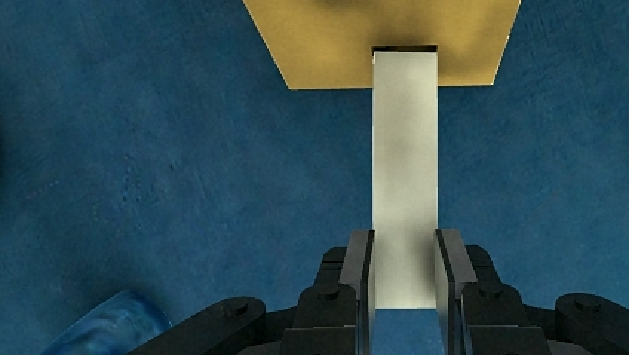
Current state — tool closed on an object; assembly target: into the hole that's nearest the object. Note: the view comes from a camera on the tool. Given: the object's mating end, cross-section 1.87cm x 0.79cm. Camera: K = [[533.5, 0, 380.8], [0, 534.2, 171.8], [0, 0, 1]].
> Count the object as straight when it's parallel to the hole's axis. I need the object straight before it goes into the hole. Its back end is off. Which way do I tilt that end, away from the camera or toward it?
Toward the camera.

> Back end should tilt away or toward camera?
toward

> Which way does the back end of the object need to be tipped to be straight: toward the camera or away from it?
The back end needs to be tipped toward the camera.

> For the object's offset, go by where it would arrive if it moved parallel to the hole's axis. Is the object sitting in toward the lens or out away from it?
in

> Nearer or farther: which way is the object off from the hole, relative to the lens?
Nearer
